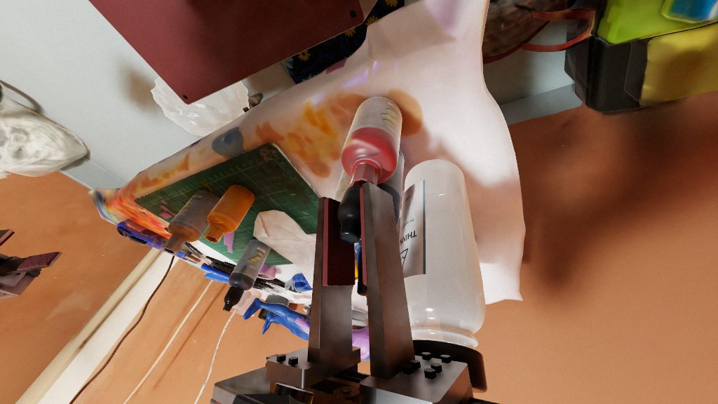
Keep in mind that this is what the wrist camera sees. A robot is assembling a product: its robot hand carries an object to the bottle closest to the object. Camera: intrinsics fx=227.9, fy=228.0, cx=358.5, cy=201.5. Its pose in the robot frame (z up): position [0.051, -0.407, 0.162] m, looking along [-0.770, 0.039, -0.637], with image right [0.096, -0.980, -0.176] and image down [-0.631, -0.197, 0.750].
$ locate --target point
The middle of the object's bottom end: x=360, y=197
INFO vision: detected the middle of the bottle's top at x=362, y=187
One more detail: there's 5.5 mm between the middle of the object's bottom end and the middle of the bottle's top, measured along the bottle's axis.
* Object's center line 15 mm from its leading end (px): x=354, y=219
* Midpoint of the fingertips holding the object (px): x=355, y=198
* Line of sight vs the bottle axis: 47°
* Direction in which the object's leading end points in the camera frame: [0.20, -0.76, 0.61]
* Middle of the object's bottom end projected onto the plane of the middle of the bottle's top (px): x=362, y=190
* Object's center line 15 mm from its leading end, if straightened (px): x=355, y=219
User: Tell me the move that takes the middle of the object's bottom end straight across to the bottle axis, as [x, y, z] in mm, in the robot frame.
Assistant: [1.9, 0.1, 0.0]
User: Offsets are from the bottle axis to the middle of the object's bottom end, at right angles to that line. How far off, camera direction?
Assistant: 2 mm too far from the camera.
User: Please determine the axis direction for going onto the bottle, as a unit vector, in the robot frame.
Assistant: [0.00, 0.00, -1.00]
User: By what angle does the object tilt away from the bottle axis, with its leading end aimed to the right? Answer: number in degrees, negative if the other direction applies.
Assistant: +1
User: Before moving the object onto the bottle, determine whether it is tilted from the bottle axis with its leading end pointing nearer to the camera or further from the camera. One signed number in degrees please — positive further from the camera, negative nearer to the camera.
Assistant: -2
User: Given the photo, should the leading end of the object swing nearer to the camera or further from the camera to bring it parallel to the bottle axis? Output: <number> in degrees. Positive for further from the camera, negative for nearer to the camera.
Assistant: +2
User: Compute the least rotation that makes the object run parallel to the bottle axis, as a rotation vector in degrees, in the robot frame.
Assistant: [1, 2, 0]
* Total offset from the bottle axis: 2 mm
